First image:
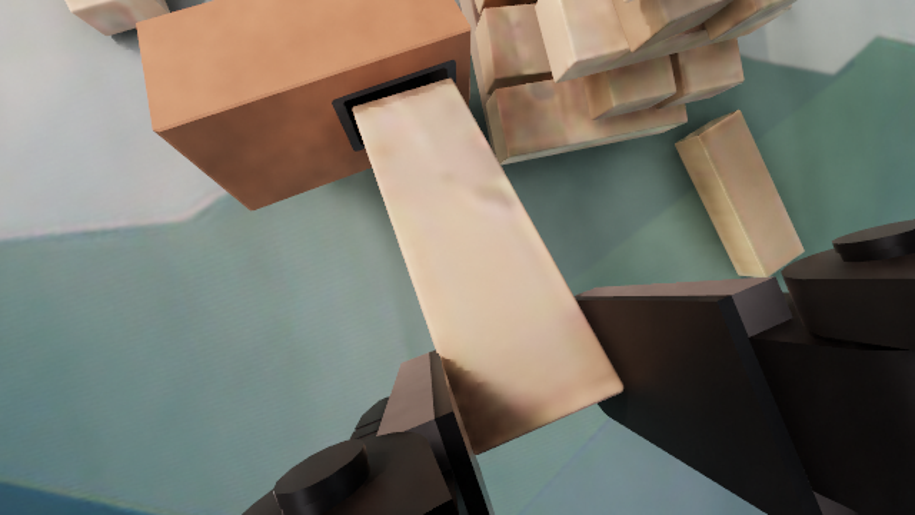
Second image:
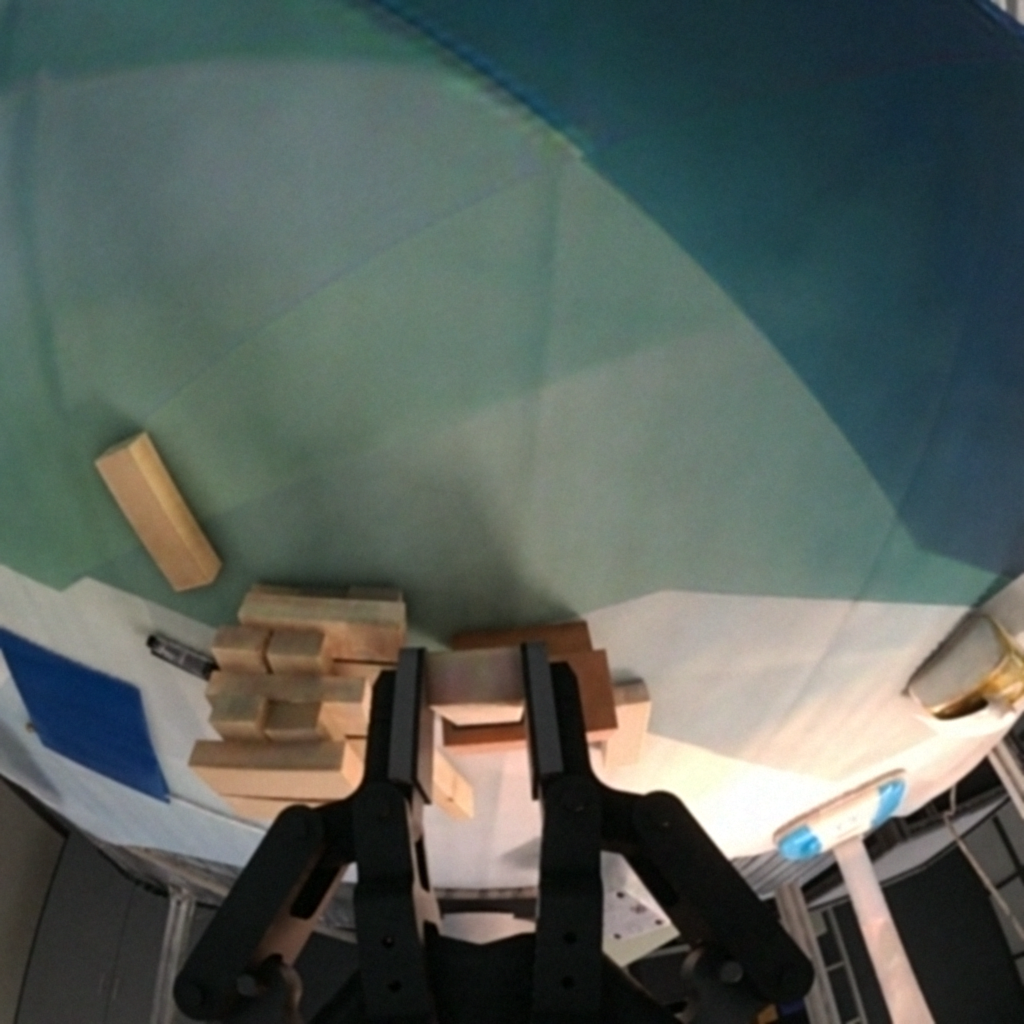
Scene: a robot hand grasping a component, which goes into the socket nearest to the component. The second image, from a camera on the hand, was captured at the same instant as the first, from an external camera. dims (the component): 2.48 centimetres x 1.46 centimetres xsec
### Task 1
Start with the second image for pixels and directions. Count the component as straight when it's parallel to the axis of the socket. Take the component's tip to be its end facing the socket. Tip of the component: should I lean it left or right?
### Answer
Right.
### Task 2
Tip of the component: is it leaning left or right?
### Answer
Left.
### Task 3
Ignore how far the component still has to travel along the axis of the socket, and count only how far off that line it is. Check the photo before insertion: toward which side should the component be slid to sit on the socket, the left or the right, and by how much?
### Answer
The right, 0.7 mm
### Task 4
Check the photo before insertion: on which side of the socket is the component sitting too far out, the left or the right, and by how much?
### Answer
The left, 0.7 mm
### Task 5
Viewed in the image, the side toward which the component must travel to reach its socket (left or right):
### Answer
Right
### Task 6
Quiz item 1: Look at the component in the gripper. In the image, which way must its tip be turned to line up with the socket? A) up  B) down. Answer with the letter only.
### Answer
B
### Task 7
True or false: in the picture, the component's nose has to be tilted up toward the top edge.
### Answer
False
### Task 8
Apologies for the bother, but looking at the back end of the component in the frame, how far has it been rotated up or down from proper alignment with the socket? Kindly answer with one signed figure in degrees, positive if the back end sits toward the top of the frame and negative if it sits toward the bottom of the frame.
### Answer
-5.5°
